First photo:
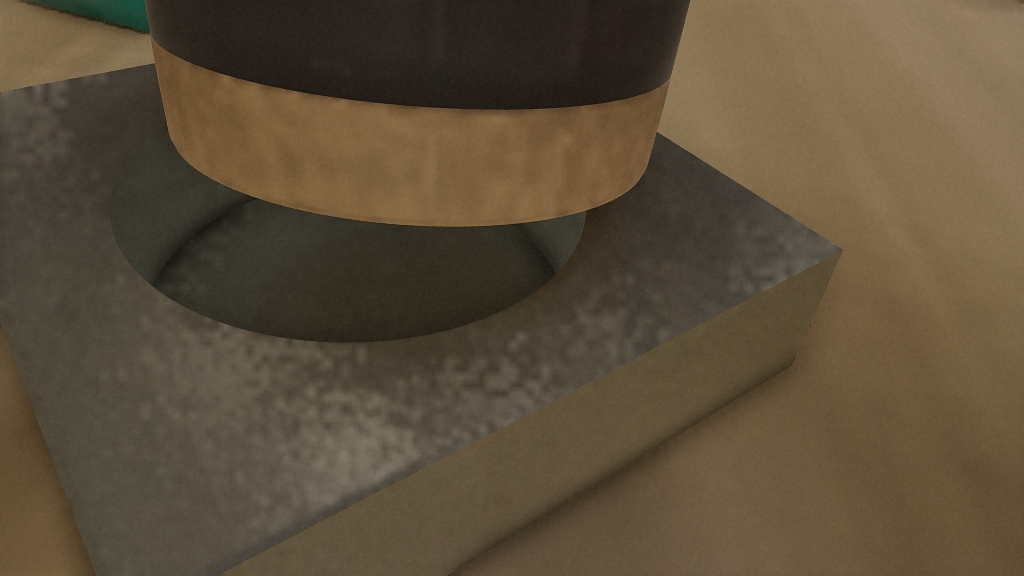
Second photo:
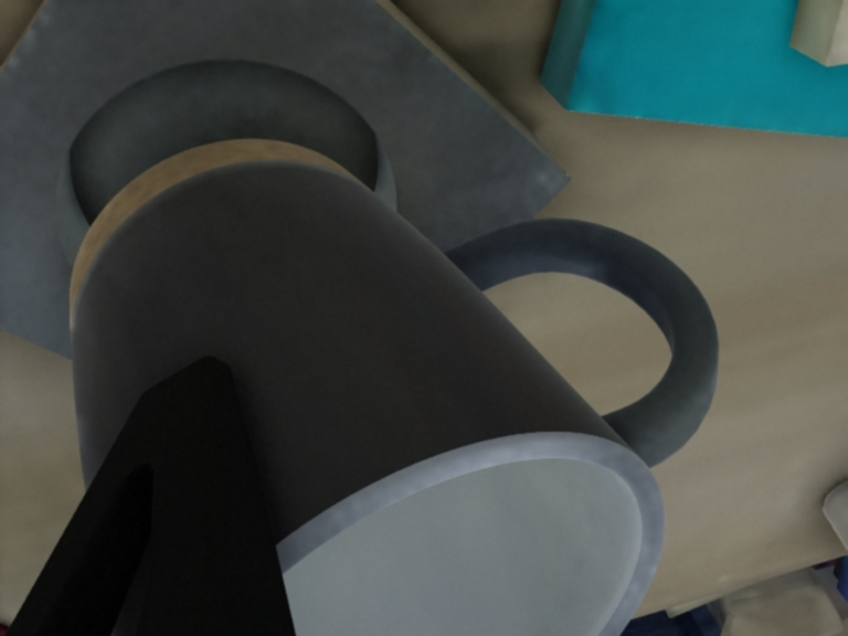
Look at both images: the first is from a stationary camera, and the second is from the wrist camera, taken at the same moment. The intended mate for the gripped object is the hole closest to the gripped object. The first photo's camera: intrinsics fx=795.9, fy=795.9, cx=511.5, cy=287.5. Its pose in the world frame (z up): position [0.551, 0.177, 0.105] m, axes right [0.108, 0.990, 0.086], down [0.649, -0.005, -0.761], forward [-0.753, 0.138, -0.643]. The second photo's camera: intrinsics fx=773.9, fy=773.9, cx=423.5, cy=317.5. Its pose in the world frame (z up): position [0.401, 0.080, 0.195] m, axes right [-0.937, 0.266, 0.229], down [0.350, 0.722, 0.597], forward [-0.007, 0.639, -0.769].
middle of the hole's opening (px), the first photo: [358, 181]
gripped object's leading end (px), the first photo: [416, 133]
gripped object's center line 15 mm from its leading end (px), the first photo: [420, 37]
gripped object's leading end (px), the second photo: [240, 287]
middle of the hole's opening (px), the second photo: [235, 223]
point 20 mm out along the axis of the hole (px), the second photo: [239, 269]
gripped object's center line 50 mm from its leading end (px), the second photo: [305, 422]
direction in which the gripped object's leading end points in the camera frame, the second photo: [-0.42, -0.54, 0.73]
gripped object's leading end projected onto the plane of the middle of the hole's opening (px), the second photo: [238, 260]
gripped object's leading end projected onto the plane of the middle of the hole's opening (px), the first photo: [416, 194]
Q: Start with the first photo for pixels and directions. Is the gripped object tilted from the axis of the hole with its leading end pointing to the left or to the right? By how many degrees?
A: left, 2 deg
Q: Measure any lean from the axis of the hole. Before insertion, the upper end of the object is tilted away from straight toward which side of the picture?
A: Right
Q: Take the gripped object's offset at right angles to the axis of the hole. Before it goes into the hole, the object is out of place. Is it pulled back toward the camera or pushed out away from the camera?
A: Pulled back
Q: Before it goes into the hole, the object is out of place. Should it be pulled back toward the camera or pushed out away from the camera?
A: Pushed out
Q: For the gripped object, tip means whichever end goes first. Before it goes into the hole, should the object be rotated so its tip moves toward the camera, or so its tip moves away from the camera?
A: It should be rotated so its tip moves away from the camera.
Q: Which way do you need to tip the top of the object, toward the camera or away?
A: toward
